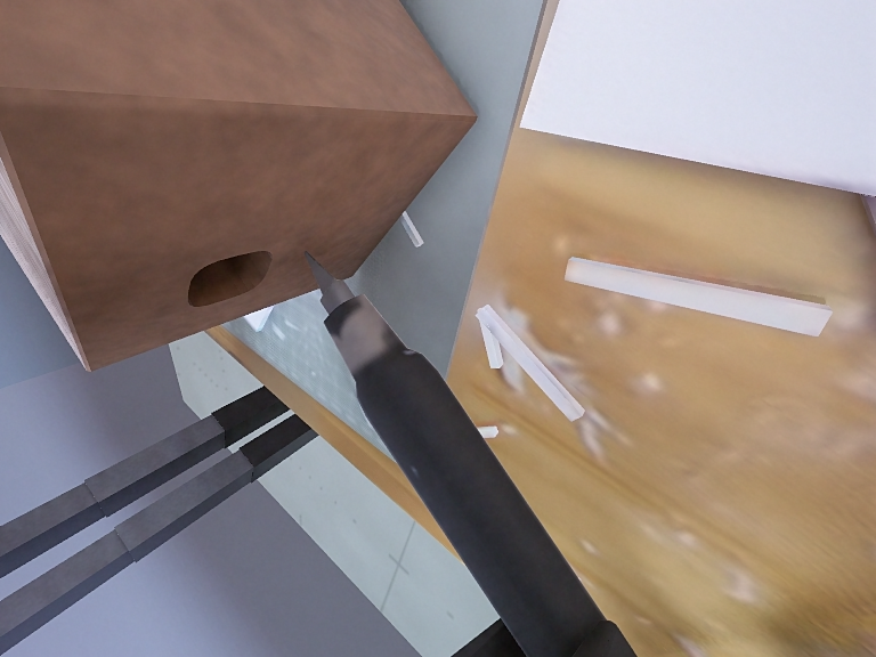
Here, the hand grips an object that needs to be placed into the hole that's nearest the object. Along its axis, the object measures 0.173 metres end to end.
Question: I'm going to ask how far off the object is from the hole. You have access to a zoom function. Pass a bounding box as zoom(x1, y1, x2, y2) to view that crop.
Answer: zoom(150, 130, 470, 450)
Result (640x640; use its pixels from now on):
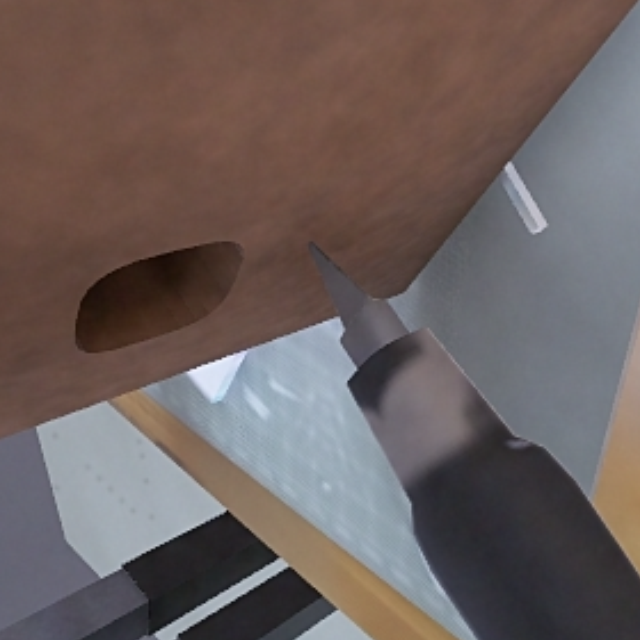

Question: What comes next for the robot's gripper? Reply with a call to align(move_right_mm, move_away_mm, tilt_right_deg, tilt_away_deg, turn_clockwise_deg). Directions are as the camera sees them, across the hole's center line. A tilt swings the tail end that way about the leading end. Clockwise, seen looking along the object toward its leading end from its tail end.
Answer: align(-16.6, -2.1, -1, -2, 0)

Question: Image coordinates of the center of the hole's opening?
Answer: [162, 298]

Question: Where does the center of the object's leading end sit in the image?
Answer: [310, 243]

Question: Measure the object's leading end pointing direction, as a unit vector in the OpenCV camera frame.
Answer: [-0.56, -0.83, -0.01]

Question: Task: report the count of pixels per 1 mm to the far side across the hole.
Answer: 4.2

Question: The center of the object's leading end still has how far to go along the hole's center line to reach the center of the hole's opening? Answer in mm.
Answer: 1.1 mm

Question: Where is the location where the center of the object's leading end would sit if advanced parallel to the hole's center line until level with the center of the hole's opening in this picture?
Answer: [304, 235]

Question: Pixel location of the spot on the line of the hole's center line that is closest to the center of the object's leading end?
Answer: [167, 307]
